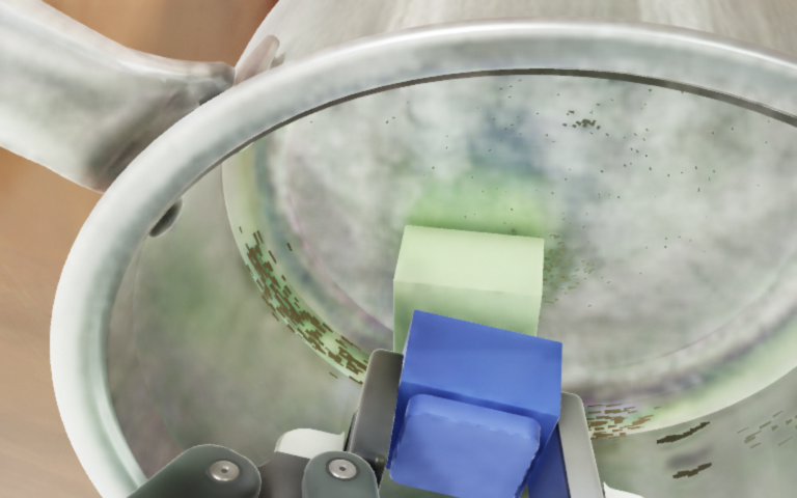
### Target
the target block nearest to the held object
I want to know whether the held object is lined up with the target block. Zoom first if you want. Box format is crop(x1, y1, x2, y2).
crop(360, 170, 650, 460)
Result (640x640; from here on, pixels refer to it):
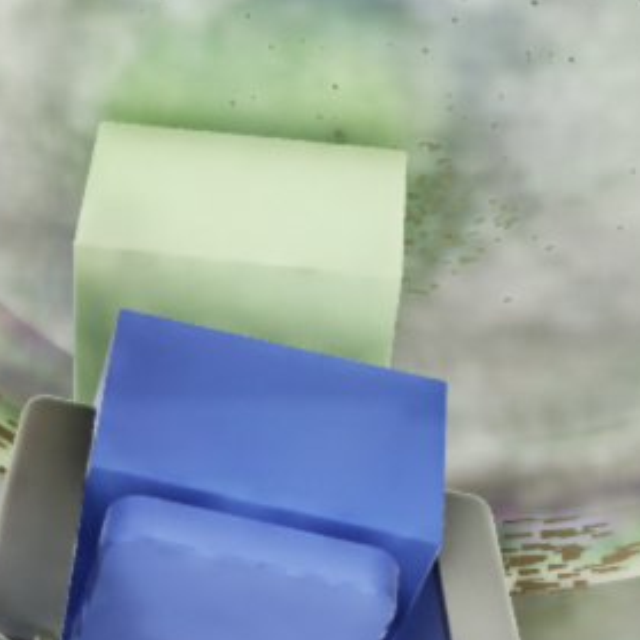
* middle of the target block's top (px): (228, 376)
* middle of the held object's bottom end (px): (247, 444)
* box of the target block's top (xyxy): [70, 241, 404, 500]
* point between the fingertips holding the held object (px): (231, 526)
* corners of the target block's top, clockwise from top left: (72, 241), (404, 275), (371, 500), (70, 466)
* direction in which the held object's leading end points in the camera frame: [0.15, -0.69, 0.71]
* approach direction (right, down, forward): [0.14, -0.64, 0.76]
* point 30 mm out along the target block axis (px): (199, 613)

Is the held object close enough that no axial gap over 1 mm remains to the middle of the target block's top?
no
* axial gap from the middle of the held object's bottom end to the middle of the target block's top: 0.65 cm
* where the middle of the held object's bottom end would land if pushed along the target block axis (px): (252, 397)
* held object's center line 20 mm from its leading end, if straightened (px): (230, 604)
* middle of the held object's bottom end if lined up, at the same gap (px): (222, 423)

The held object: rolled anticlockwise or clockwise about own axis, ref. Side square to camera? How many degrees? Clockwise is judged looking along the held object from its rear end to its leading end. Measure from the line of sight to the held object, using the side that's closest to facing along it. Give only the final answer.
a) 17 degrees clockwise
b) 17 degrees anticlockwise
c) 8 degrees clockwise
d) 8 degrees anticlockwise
c

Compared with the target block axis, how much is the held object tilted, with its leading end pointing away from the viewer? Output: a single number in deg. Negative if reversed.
-4

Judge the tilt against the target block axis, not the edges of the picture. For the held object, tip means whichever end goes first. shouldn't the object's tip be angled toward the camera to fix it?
no

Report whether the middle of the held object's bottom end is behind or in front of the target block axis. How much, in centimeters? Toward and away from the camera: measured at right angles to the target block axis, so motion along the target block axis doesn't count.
behind, 0.25 cm

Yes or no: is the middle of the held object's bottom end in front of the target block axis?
no

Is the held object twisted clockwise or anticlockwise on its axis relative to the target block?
clockwise

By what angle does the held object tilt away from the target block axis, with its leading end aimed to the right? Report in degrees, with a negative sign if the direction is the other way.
+1

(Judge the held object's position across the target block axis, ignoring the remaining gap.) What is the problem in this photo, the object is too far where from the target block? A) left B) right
B
